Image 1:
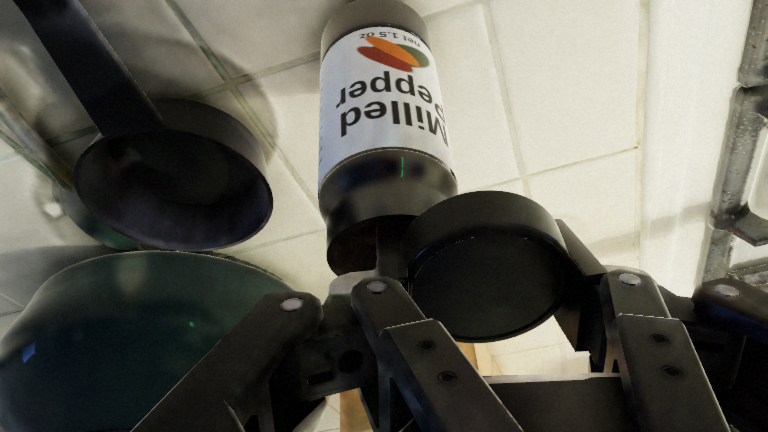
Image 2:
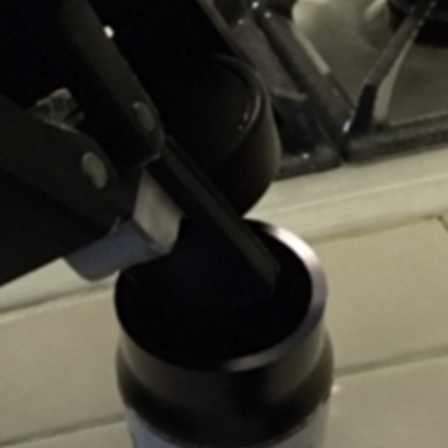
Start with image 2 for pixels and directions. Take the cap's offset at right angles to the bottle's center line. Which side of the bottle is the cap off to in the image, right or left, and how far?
Left, 7.3 mm

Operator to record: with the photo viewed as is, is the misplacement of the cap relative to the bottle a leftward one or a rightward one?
Leftward

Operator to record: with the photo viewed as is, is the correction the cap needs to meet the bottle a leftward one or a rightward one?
Rightward

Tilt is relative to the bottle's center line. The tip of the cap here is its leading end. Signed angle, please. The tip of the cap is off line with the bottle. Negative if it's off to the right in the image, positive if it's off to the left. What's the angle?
-12°

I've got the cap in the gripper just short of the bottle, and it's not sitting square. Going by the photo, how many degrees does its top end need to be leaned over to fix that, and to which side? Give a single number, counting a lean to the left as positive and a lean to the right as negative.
-12°

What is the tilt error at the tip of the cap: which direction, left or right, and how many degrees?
Right, 12°

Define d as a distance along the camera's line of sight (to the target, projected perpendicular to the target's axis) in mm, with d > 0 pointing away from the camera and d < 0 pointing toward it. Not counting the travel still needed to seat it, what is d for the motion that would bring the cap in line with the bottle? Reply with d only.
-24.1

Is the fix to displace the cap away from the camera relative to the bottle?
No
